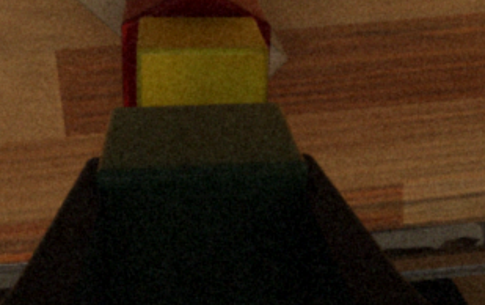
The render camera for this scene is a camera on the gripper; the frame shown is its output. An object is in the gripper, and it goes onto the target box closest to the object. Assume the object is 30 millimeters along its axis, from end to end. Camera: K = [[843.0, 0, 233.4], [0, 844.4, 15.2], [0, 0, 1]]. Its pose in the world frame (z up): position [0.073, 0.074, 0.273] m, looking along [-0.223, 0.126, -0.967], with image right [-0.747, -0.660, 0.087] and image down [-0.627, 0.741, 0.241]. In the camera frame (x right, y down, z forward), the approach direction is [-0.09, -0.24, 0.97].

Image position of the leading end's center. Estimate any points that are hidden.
[197, 182]

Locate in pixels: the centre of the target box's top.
[203, 113]

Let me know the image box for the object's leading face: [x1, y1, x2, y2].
[110, 100, 280, 262]

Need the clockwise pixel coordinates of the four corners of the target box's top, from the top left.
[137, 48], [271, 49], [265, 175], [137, 176]

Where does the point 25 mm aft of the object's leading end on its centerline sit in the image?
[203, 248]

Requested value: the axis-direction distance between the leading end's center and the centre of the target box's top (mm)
38.3 mm

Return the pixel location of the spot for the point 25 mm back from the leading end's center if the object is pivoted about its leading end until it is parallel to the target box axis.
[205, 256]

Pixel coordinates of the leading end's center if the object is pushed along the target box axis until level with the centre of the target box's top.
[189, 106]

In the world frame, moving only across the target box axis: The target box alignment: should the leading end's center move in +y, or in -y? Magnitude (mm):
-y, 0.6 mm

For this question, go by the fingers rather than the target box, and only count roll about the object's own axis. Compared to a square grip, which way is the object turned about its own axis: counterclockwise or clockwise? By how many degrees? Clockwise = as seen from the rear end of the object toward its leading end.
Counterclockwise, 1°

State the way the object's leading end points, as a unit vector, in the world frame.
[-0.04, 0.03, -1.00]

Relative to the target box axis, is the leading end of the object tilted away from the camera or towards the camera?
Away

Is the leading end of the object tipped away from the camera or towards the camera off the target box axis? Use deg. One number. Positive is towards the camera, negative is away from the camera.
-3

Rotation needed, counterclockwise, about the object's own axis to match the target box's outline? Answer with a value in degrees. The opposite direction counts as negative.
-2

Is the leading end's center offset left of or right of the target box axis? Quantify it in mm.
Left, 2.8 mm

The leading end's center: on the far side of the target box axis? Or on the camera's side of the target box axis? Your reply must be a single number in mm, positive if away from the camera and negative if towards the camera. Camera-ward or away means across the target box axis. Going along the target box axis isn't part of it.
-2.1
